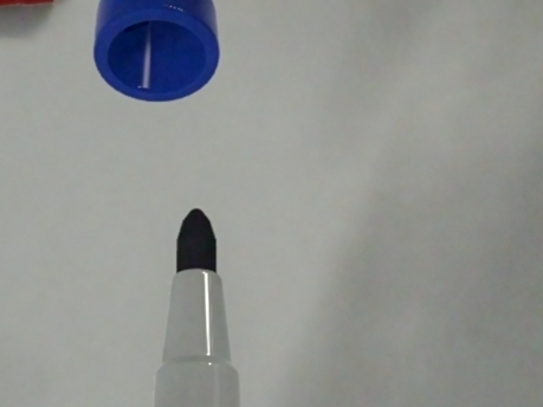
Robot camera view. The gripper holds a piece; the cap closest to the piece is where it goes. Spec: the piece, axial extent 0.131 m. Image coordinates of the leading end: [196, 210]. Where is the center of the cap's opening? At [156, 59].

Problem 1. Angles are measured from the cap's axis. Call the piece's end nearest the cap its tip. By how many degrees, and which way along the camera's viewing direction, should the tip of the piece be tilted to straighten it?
9° away from the camera

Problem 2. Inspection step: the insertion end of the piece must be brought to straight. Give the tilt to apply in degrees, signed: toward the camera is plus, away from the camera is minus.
-9°

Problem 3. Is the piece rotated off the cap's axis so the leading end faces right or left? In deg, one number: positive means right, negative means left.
1

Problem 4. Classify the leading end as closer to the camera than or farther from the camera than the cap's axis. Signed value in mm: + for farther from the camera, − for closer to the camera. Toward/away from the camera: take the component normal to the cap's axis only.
12

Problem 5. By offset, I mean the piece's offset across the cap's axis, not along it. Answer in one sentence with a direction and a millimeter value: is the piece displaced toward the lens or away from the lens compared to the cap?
It is displaced 12 mm away from the lens.

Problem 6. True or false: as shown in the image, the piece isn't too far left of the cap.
True
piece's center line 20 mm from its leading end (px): [196, 375]
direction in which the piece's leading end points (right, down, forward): [0.00, -0.94, 0.35]
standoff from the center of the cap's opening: 12 mm
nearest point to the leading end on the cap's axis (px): [157, 141]
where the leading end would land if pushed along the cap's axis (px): [194, 132]
